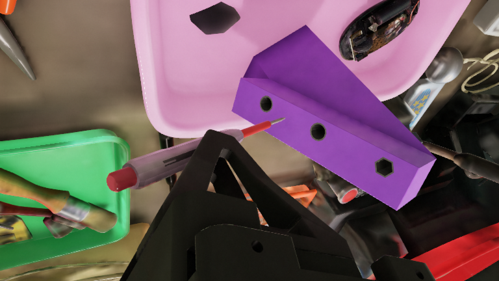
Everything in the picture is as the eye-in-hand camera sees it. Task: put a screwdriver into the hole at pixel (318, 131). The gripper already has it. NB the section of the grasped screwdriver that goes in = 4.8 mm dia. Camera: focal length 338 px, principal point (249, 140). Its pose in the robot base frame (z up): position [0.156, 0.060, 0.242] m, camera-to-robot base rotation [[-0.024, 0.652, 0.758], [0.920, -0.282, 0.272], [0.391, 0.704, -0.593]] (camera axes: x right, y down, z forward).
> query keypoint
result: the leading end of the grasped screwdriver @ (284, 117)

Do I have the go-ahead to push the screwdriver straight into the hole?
No. Swing the screwdriver's rear end 7.9 degrees toward the top of the picture and 6.8 degrees further from the camera, pivoting on its leading end. Move the screwdriver 11.9 mm toward the bottom of the picture and 16.6 mm nearer to the camera. Then push it straight in.
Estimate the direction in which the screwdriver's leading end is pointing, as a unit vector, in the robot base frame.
[0.45, 0.79, -0.42]
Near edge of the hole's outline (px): (325, 131)
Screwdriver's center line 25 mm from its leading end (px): (265, 125)
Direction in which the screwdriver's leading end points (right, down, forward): [0.55, -0.23, 0.80]
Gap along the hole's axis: 12.4 mm
